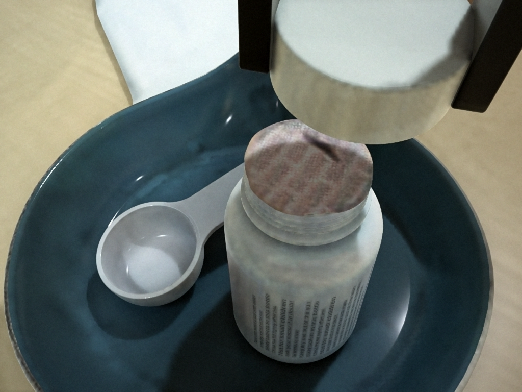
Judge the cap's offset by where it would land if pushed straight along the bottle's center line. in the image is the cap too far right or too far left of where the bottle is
too far right
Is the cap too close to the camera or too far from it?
Too far
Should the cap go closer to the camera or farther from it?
Closer
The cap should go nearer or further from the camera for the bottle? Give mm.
Nearer, 5 mm.
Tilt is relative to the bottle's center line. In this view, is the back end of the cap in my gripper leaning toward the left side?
No
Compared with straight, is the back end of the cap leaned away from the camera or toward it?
Toward the camera
